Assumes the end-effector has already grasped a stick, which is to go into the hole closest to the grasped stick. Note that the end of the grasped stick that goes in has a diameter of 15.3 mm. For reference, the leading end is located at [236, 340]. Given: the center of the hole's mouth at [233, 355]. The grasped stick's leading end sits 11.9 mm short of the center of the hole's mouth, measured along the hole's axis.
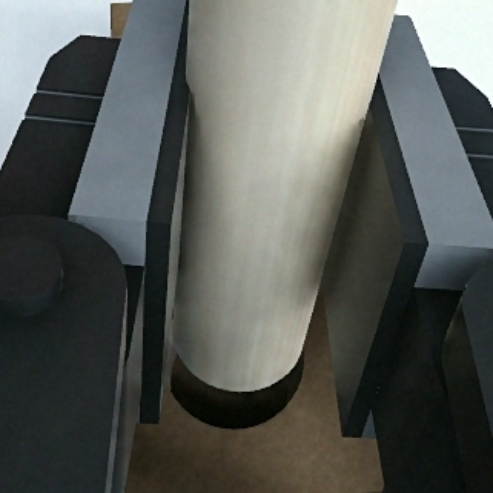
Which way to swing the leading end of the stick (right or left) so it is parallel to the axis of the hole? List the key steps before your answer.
Leading end at [236, 340]
30 mm back along its center line: [268, 142]
If it were straight, that would be at [247, 267]
The difference has a component of 25.7 px right
At about 11.75 px/mm, that's 25.7 / 11.75 = 2.2 mm
Its tail end leans asin(2.2 / 30) = 4° that way, so its leading end points left
Answer: right
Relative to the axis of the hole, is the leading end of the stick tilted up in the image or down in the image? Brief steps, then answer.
Leading end at [236, 340]
30 mm back along its center line: [268, 142]
If it were straight, that would be at [247, 267]
The difference has a component of 137.2 px up in the image
At about 10.97 px/mm, that's 137.2 / 10.97 = 12.5 mm
Its tail end leans asin(12.5 / 30) = 25° that way, so its leading end points down in the image
Answer: down
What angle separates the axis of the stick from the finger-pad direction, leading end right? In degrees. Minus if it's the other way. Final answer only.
0
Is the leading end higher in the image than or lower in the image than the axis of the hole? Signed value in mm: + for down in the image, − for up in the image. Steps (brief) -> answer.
Leading end at [236, 340], hole at [233, 355]
Gap along the axis ≈ 11.9 mm
Pushed straight in, it lands at [233, 358]
Its miss has a component of 3.2 px down in the image
Scale that way ≈ 7.72 px/mm
Offset = 3.2 / 7.72 = 0.4 mm
Answer: 0.4
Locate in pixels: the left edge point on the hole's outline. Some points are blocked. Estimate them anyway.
[162, 355]
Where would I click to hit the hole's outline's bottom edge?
[233, 429]
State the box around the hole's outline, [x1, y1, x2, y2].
[162, 286, 304, 429]
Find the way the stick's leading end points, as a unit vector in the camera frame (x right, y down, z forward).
[-0.09, 0.73, 0.68]
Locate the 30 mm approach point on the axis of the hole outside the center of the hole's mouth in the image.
[241, 299]
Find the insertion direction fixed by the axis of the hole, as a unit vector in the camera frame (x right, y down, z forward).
[-0.01, 0.38, 0.93]
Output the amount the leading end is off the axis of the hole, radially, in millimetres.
0.4 mm
